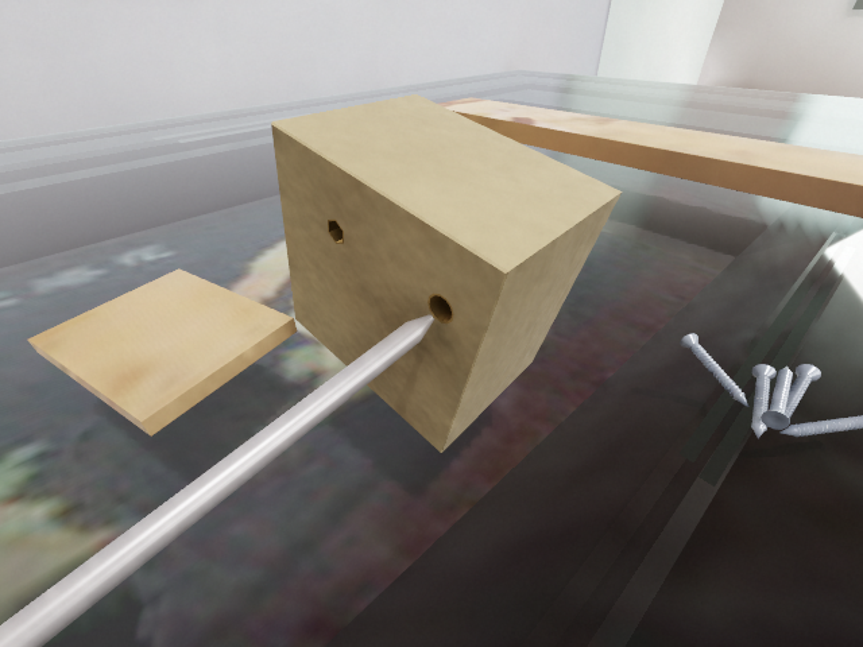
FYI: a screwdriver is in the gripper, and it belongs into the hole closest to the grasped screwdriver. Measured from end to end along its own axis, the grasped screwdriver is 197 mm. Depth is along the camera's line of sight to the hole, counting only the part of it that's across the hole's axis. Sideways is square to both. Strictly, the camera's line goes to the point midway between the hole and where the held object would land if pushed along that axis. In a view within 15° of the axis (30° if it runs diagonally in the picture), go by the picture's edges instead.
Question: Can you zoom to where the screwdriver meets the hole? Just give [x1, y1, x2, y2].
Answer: [310, 240, 480, 410]
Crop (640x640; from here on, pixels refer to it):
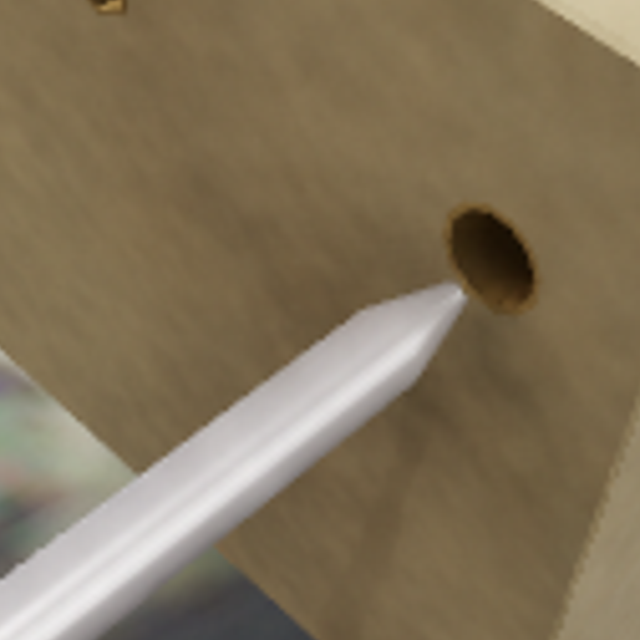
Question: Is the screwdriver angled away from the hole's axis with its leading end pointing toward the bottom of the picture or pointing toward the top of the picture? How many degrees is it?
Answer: 2.7° up
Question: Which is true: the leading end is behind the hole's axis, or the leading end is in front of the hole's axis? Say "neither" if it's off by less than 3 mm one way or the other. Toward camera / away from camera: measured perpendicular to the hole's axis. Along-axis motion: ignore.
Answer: behind
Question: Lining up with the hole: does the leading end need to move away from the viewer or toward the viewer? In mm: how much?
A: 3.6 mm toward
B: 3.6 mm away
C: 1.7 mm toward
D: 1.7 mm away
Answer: A
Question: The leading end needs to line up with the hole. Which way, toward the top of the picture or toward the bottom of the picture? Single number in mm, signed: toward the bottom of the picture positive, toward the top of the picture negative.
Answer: -0.5
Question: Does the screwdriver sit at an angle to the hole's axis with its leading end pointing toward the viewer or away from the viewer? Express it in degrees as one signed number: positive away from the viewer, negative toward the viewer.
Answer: -2.9
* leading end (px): (454, 294)
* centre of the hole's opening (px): (490, 259)
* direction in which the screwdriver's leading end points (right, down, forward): [0.66, -0.52, 0.55]
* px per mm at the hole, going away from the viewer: 10.8
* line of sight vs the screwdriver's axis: 56.6°
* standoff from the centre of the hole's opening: 0.9 mm
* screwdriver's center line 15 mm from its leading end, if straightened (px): (267, 423)
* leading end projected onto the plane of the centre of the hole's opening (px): (464, 288)
